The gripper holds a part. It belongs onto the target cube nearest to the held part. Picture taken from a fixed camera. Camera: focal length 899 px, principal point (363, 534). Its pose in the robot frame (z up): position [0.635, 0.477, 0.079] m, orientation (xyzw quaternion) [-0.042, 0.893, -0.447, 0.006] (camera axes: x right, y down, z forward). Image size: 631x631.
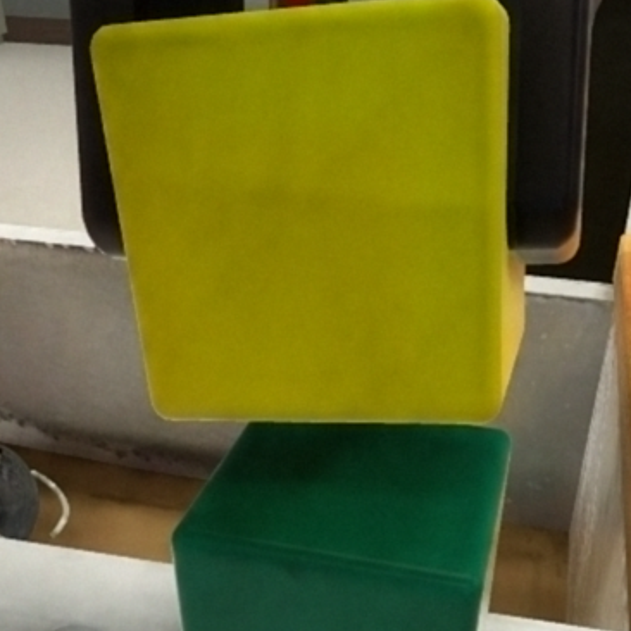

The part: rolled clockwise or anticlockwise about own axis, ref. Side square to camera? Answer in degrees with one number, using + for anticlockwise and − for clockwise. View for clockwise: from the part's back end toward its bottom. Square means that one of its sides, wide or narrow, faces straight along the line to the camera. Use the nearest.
-14

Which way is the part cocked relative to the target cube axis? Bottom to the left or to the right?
Right

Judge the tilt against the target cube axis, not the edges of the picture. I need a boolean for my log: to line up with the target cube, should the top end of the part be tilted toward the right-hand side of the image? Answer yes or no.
yes

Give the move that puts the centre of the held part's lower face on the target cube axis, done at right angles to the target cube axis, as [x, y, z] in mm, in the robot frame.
[-0.1, 0.0, 0.0]

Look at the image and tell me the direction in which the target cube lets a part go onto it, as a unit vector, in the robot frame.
[0.00, 0.00, -1.00]

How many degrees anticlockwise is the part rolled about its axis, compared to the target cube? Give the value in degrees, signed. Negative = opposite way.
1

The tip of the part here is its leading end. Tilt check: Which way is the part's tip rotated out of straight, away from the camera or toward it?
The tip is rotated 12° toward the camera.

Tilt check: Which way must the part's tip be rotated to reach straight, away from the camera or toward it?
The tip must be rotated 12° away from the camera.

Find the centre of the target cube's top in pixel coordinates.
(357, 472)

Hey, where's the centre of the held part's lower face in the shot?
(358, 377)

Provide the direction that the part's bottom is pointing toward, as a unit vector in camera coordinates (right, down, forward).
[0.06, 0.90, 0.42]

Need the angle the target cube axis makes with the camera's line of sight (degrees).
57°

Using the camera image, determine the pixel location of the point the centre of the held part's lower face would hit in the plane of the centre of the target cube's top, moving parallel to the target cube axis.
(355, 472)

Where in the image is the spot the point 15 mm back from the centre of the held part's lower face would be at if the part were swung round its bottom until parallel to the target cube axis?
(362, 216)

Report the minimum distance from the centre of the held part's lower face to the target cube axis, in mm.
0 mm
